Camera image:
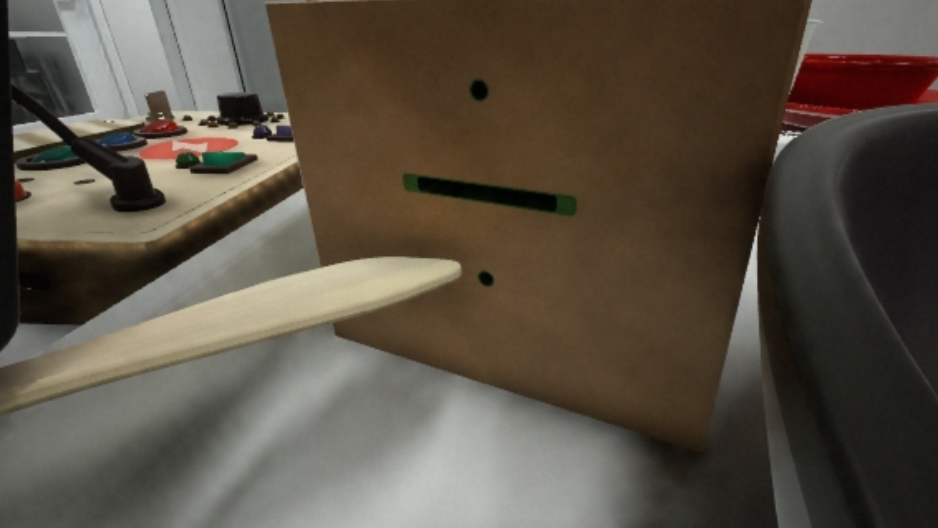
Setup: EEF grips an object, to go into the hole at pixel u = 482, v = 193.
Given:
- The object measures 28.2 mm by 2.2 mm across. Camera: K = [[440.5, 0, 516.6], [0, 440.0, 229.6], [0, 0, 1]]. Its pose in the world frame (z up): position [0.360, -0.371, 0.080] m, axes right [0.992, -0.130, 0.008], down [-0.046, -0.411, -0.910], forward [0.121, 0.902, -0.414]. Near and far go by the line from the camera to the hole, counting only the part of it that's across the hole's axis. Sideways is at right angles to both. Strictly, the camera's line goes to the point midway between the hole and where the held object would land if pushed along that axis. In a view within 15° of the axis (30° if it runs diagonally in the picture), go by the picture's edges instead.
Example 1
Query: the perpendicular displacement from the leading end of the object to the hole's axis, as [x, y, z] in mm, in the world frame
[9.1, -5.4, 14.1]
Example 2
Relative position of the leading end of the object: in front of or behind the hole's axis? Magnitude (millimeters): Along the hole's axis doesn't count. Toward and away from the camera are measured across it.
behind, 17.2 mm
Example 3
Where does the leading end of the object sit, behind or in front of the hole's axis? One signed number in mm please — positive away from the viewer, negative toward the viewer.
17.2
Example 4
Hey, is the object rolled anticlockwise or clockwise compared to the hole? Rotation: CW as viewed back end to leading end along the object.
anticlockwise
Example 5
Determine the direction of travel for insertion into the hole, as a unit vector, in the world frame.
[0.51, 0.86, 0.00]
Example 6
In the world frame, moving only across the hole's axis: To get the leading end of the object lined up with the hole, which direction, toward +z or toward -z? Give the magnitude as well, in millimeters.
+z, 14.1 mm
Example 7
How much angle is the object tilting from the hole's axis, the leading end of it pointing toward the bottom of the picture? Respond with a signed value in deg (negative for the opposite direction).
14
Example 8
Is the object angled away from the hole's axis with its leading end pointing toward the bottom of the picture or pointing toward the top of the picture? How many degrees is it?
down, 14°
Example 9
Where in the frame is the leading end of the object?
[422, 262]
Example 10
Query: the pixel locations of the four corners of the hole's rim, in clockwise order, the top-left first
[417, 176], [557, 195], [556, 212], [418, 191]
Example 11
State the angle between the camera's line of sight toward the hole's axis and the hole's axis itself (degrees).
34°
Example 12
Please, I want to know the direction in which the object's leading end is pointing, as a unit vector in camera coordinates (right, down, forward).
[0.50, -0.14, 0.86]
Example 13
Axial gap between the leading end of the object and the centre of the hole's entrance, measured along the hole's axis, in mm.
6.1 mm
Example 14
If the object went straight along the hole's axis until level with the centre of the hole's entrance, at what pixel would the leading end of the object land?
[439, 249]
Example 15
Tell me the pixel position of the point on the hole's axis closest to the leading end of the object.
[466, 204]
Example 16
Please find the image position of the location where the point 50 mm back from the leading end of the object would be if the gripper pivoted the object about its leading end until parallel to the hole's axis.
[140, 477]
